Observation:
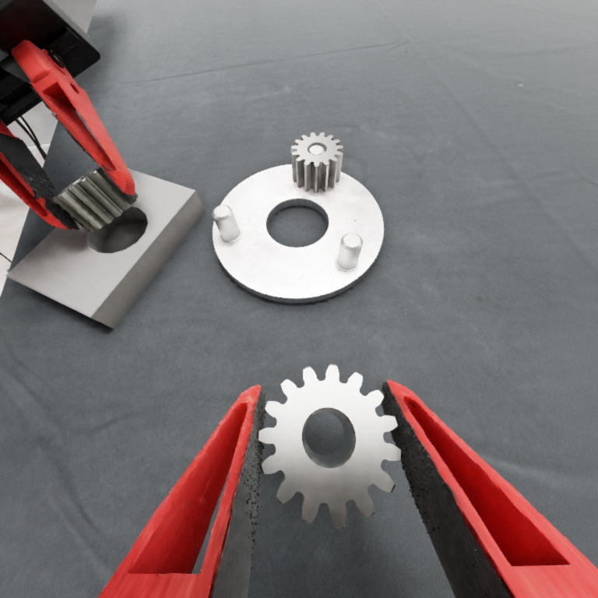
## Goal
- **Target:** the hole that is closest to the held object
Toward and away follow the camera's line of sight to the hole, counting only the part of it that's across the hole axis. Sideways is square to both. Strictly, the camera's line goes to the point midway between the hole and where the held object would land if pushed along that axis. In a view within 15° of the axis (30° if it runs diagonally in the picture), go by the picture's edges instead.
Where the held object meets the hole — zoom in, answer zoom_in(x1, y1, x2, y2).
zoom_in(50, 140, 180, 270)
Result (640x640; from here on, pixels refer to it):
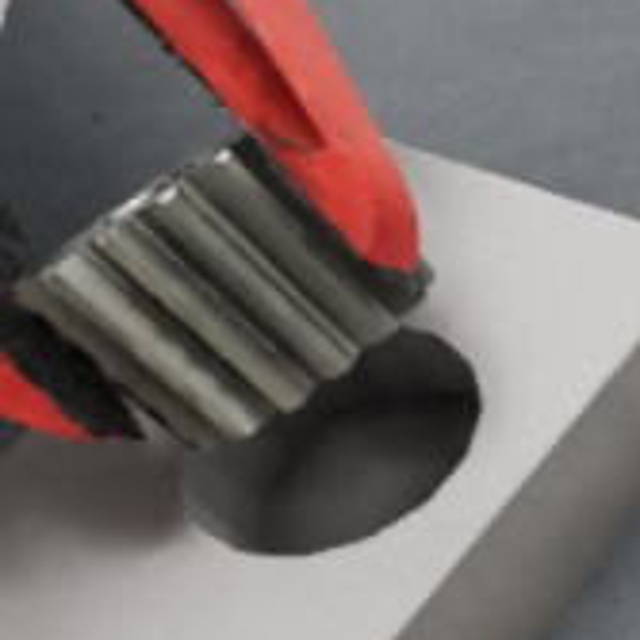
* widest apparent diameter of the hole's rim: 318 px
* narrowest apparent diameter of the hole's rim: 208 px
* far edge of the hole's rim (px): [260, 359]
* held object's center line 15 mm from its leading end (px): [221, 268]
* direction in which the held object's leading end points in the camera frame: [0.40, 0.61, 0.68]
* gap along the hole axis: 10.1 mm
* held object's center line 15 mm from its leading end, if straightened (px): [242, 279]
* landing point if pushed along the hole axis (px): [361, 406]
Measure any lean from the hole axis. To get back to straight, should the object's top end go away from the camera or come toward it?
Toward
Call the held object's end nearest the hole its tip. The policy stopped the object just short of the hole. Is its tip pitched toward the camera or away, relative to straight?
Its tip is pitched toward the camera.
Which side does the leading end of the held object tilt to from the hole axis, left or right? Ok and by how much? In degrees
4° right
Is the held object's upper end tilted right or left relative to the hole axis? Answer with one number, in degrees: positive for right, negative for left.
-4
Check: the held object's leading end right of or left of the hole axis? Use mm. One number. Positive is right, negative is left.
6.0
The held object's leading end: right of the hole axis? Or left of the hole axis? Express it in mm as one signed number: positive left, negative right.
-6.0
